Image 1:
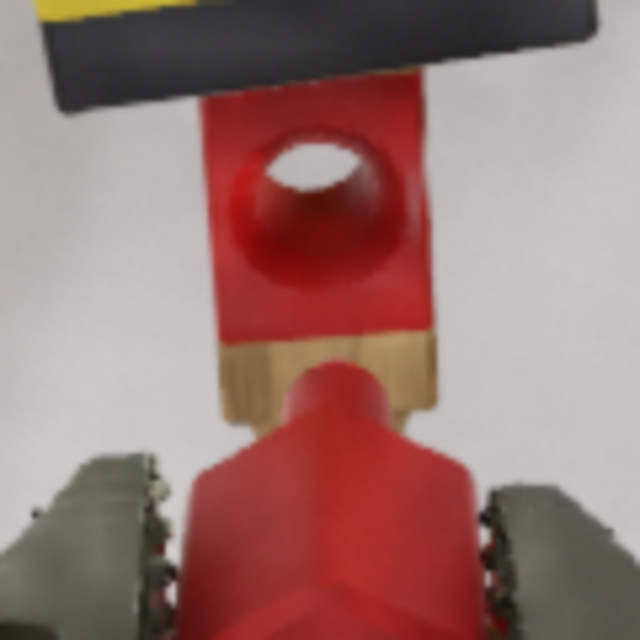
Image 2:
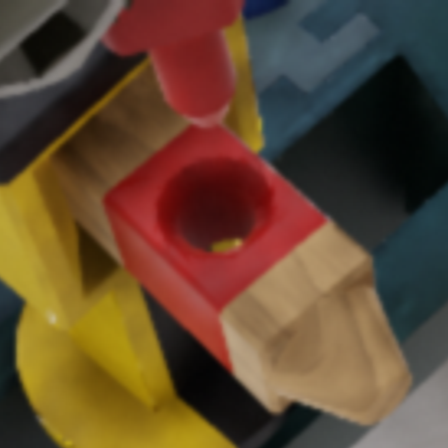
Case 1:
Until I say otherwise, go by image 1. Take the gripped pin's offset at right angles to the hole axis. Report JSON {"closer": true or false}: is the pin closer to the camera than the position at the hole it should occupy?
{"closer": false}
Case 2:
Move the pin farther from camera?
No
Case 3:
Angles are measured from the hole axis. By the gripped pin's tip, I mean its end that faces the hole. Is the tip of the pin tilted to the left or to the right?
The tip is tilted to the right.
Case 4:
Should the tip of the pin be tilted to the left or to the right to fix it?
The tip should be tilted to the left.
